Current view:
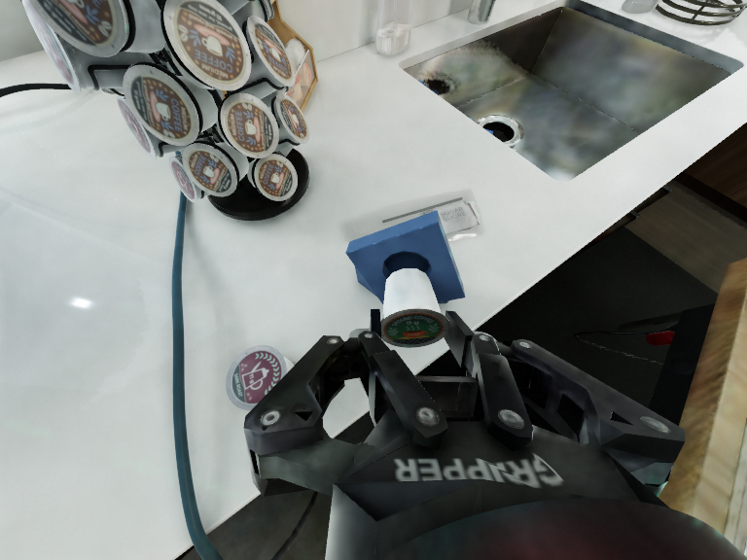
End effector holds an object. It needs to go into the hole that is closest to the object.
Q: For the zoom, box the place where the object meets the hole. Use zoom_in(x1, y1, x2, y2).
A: zoom_in(350, 250, 490, 390)
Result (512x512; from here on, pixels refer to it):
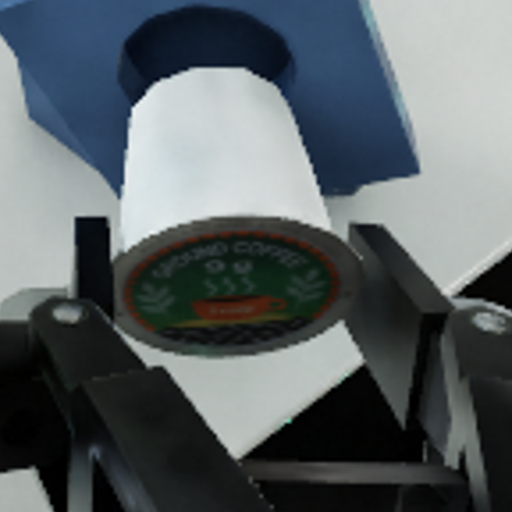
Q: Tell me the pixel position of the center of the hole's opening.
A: [204, 75]
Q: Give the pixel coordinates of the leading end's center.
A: [208, 122]
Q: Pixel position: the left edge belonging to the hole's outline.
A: [116, 70]
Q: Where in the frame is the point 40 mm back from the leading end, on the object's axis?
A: [227, 270]
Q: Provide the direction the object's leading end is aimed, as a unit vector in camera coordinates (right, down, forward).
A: [0.01, -0.72, 0.70]
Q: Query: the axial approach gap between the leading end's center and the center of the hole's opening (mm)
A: 3.0 mm
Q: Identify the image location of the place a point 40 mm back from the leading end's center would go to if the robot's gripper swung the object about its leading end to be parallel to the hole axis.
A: [198, 268]
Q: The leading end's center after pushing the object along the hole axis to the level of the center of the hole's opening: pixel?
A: [209, 113]
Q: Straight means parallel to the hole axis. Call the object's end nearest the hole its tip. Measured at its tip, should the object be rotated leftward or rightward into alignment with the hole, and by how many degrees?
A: Rightward, 8°
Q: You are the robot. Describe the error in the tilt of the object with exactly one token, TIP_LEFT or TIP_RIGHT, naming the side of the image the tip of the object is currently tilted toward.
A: TIP_LEFT
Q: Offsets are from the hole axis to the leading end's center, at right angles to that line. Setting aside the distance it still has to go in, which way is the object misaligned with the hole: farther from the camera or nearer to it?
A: Farther
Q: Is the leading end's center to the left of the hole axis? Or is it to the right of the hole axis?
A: Right
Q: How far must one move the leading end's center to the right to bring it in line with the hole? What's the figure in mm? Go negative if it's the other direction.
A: -1.6
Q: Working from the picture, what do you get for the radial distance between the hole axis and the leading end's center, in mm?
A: 12.1 mm
